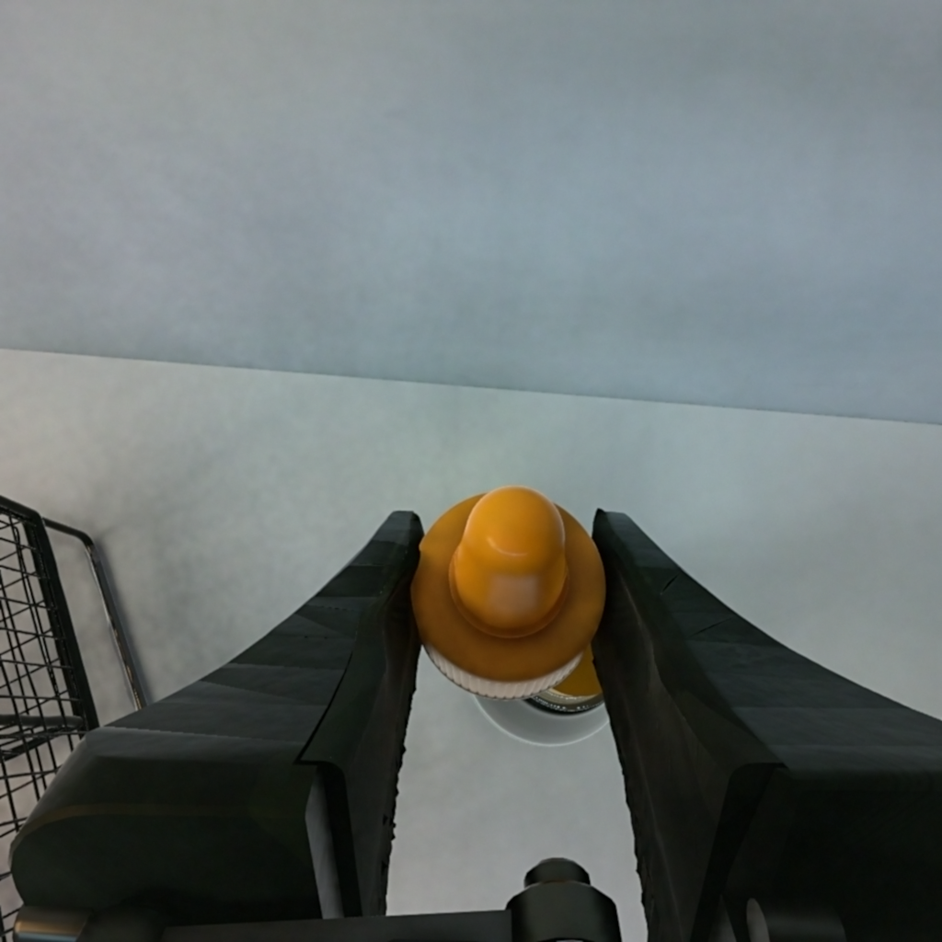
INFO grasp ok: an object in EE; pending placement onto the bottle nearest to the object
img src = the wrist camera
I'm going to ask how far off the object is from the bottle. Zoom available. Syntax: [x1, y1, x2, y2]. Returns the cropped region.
[280, 390, 720, 830]
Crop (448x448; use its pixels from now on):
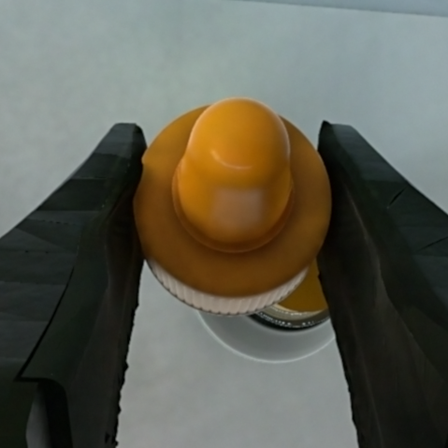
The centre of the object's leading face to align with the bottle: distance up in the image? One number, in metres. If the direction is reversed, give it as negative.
-0.003
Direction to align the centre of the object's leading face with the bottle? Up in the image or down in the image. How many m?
down, 0.003 m
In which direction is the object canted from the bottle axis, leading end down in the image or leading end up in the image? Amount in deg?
down, 5°
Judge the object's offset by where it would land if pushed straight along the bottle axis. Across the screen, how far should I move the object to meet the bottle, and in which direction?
18 mm to the right
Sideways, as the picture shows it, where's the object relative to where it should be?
Too far left
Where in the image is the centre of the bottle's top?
(303, 251)
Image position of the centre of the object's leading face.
(228, 221)
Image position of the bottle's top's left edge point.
(245, 251)
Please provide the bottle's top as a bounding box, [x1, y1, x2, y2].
[246, 194, 359, 312]
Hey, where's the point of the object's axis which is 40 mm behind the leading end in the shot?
(241, 151)
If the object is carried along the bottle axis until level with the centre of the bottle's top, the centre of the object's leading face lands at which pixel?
(222, 239)
